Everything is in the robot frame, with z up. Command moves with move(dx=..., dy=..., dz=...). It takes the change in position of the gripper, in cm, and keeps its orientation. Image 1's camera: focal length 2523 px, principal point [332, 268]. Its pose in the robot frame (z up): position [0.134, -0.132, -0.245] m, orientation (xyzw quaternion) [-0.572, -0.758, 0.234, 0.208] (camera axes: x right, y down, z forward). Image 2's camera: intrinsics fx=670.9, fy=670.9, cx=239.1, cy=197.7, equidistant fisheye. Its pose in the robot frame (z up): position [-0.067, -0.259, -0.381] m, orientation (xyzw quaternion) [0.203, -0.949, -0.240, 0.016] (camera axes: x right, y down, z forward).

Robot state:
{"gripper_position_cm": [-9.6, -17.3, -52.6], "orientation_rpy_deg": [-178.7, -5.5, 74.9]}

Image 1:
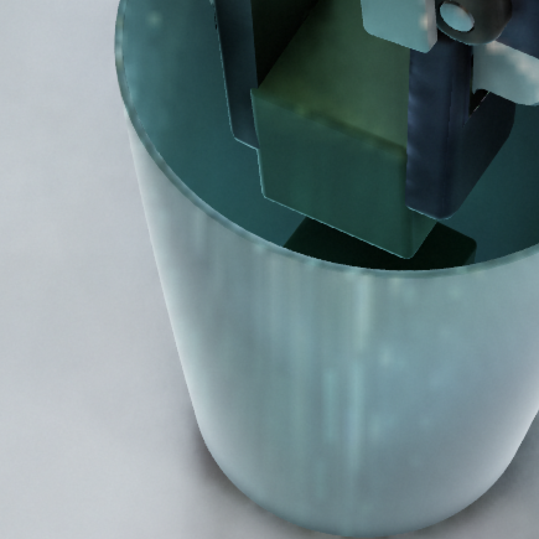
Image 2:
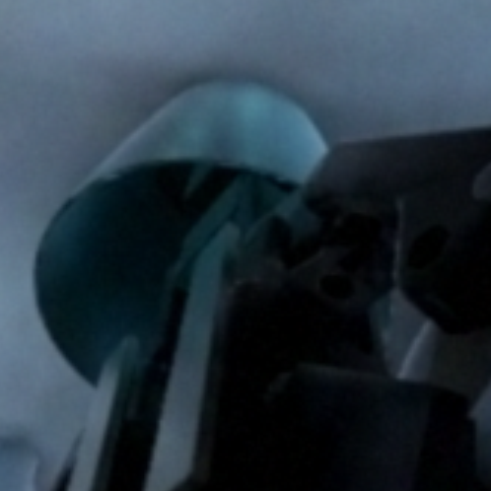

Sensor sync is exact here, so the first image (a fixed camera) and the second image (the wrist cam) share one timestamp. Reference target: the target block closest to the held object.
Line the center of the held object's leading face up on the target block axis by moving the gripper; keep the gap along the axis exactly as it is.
move(dx=0.3, dy=0.1, dz=0.0)
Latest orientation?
[-178.7, -5.5, 74.9]
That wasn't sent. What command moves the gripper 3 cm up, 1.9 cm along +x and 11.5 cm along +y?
move(dx=1.9, dy=11.5, dz=3.0)
